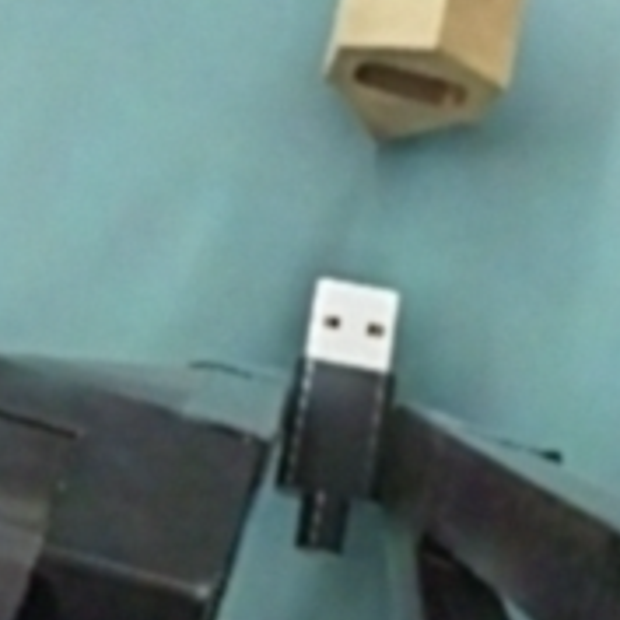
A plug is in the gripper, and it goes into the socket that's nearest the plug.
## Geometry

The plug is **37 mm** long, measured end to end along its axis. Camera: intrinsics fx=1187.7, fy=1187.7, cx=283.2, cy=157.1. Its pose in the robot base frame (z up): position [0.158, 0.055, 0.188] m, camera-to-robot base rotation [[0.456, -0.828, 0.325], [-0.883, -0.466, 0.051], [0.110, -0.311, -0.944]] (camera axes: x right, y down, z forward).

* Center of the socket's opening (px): (411, 85)
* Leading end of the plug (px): (357, 292)
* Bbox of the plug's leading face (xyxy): [315, 279, 401, 306]
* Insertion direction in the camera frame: [0.22, -0.92, 0.33]
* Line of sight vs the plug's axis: 67°
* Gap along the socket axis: 31.2 mm
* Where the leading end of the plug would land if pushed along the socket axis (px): (398, 98)
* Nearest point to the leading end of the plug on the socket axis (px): (369, 285)
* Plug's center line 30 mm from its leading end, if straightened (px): (313, 503)
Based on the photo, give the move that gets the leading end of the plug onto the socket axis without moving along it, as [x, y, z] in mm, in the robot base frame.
[0.2, -0.7, 5.7]
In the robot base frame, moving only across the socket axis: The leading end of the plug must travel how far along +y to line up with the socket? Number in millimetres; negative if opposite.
-0.7
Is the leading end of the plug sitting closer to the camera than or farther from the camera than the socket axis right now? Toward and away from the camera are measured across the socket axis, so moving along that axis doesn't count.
Farther
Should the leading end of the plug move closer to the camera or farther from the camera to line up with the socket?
Closer
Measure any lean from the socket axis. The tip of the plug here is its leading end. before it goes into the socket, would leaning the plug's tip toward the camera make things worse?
no
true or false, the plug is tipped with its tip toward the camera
false
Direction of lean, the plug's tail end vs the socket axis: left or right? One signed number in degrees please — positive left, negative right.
-3
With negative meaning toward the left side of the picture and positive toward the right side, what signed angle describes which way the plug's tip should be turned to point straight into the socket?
+3°
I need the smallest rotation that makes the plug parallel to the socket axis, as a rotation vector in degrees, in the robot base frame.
[2, -9, -2]
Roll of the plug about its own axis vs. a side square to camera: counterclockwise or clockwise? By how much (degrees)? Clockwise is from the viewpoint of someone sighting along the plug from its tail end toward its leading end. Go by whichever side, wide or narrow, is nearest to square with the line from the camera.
Clockwise, 4°
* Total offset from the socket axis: 5.8 mm
